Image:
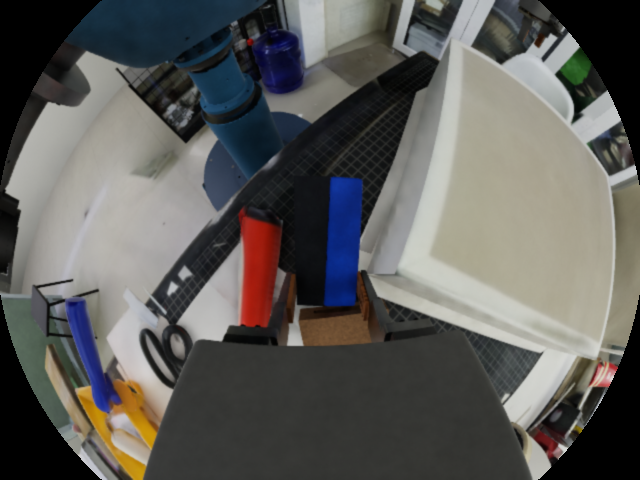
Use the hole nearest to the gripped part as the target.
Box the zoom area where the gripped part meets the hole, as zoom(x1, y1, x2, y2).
zoom(210, 140, 410, 340)
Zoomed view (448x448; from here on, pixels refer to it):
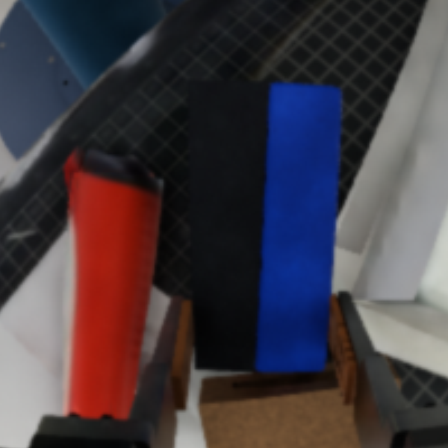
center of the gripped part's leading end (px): [258, 371]
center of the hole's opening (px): [298, 379]
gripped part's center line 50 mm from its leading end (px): [264, 235]
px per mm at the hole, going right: 2.8
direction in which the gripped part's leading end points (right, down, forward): [-0.03, 0.97, 0.23]
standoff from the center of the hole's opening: 5 mm
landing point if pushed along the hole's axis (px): [260, 382]
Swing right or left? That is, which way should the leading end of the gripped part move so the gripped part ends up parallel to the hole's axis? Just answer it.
right
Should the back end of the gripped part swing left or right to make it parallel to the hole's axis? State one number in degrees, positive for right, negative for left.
-9
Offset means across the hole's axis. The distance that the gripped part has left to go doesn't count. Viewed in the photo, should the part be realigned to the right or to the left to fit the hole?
Right
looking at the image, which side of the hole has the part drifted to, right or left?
left
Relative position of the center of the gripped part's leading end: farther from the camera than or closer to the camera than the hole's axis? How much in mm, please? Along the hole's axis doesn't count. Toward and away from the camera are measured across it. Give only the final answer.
farther, 1 mm
